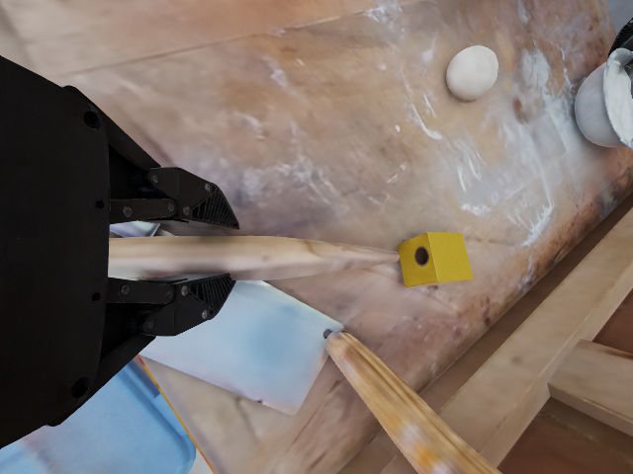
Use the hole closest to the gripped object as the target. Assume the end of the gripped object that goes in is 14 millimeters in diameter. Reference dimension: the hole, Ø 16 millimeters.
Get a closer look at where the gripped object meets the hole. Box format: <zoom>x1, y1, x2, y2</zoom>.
<zoom>350, 200, 470, 320</zoom>
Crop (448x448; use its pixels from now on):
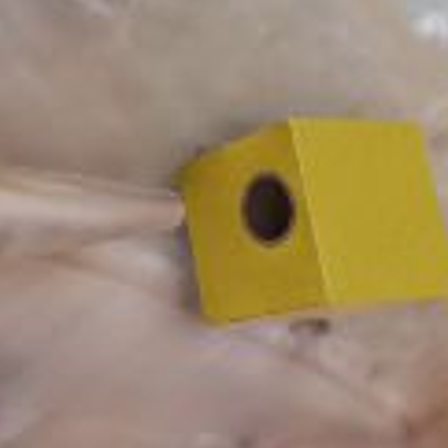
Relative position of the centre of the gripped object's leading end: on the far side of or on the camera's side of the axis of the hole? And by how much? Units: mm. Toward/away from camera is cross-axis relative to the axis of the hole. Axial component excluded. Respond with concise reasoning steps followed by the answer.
Leading end at (179, 210), hole at (267, 209)
Gap along the axis ≈ 28.9 mm
Pushed straight in, it lands at (272, 208)
Its miss has a component of 4.8 px towards the camera
Scale that way ≈ 2.87 px/mm
Offset = 4.8 / 2.87 = 1.7 mm
Answer: 1.7 mm to the camera's side
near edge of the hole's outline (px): (291, 209)
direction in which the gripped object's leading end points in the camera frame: [0.93, 0.02, 0.37]
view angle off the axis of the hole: 47°
